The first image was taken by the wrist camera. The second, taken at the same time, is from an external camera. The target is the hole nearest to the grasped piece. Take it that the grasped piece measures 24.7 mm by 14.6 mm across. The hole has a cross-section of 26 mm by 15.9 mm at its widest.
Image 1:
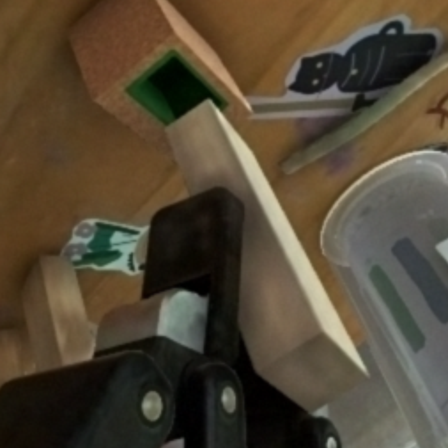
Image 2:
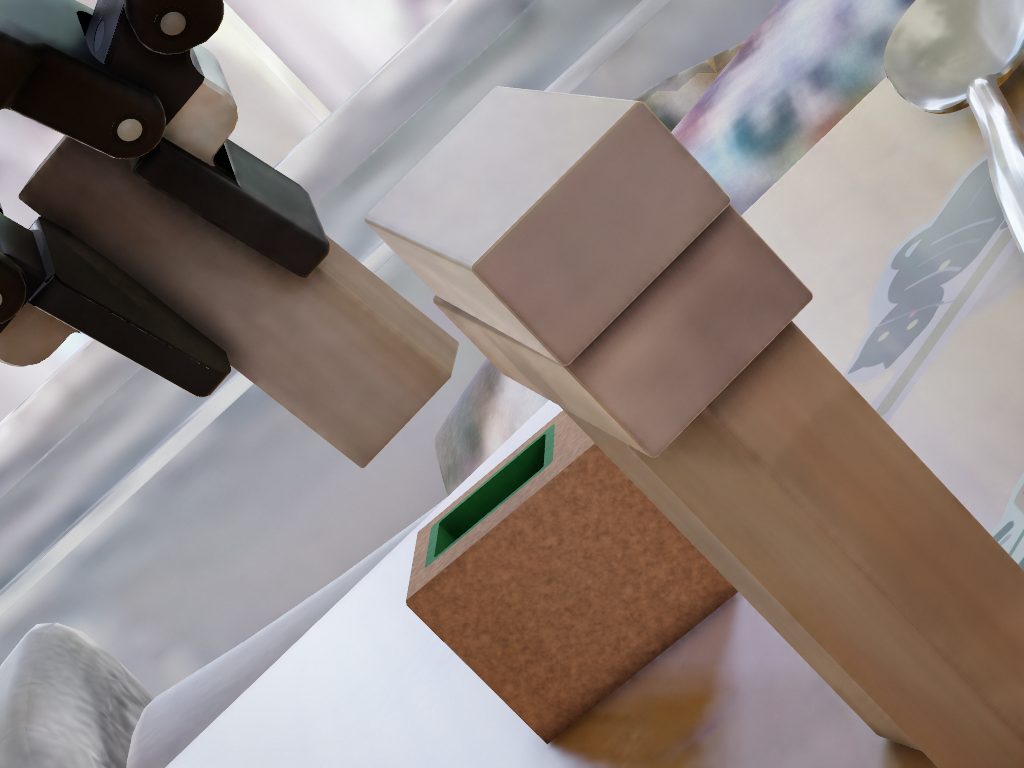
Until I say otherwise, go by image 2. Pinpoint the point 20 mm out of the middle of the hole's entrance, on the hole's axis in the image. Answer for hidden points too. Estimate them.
x=412, y=416

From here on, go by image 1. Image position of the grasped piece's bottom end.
x=209, y=140

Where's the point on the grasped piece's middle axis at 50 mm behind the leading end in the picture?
x=271, y=275

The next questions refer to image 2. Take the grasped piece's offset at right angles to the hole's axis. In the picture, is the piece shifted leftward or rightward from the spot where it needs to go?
It's shifted rightward.

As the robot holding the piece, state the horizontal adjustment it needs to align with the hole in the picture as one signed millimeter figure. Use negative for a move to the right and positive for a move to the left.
+1.2 mm

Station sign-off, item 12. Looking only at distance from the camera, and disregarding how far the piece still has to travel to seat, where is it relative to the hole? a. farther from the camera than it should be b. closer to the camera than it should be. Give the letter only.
a

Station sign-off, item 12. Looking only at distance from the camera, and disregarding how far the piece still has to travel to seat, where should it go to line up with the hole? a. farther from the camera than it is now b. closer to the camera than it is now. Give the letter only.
b

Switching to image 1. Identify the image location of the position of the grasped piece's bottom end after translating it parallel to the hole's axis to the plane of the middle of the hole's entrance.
x=185, y=95

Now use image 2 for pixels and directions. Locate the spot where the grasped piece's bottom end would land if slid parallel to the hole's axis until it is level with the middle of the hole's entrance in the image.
x=493, y=489

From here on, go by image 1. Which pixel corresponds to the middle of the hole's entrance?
x=179, y=97

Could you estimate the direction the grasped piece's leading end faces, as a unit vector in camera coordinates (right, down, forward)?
[-0.30, -0.62, 0.73]

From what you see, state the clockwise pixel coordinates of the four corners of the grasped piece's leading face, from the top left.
x=163, y=127, x=208, y=96, x=252, y=151, x=210, y=179

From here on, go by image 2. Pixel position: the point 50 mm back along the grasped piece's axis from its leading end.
x=187, y=226

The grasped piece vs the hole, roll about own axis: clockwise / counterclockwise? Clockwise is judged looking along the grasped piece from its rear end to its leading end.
clockwise

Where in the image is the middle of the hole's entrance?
x=490, y=495

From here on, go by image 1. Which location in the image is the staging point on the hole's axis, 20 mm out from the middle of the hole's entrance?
x=202, y=140

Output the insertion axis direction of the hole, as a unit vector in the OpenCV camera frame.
[-0.38, -0.66, 0.64]

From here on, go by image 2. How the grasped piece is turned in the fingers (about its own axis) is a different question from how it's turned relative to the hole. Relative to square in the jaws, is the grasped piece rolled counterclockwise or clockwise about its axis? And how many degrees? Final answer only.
clockwise, 6°

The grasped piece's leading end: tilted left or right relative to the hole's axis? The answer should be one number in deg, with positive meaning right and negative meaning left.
7

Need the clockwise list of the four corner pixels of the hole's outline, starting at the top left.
x=439, y=522, x=545, y=432, x=543, y=466, x=433, y=558

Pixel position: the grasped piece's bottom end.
x=412, y=406
